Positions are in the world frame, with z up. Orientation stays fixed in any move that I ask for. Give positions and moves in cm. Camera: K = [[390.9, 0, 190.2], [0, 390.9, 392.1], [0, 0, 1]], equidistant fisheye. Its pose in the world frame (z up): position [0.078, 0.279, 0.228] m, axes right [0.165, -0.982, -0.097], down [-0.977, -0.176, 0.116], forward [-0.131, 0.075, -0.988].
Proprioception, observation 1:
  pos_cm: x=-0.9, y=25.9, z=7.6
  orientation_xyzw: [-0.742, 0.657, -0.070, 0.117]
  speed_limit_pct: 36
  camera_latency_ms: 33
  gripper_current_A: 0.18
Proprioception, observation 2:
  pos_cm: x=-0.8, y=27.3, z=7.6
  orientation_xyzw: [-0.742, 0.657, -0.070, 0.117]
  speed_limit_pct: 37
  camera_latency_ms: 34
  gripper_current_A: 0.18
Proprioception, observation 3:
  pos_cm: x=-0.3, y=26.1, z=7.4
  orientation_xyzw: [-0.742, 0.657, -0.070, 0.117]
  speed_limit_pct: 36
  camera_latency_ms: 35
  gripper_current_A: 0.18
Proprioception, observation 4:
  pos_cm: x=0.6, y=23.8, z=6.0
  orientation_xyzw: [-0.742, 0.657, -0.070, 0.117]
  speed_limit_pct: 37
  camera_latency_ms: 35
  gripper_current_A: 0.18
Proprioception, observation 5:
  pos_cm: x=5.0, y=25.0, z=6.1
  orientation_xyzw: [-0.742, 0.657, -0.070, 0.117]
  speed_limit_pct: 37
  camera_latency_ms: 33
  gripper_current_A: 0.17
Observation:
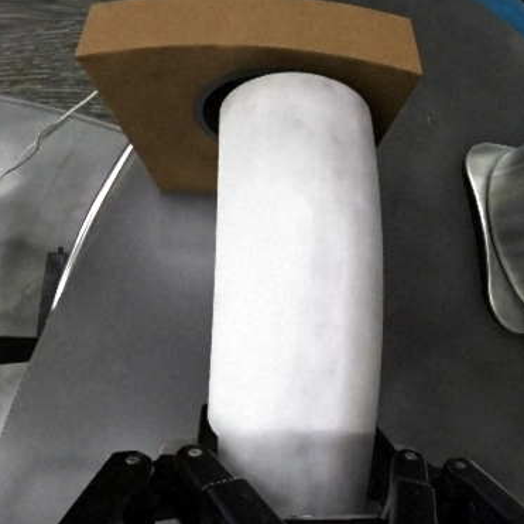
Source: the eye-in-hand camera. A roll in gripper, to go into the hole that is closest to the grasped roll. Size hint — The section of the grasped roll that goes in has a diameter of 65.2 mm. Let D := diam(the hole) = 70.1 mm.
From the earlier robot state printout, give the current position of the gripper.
x=5.0, y=25.0, z=6.1
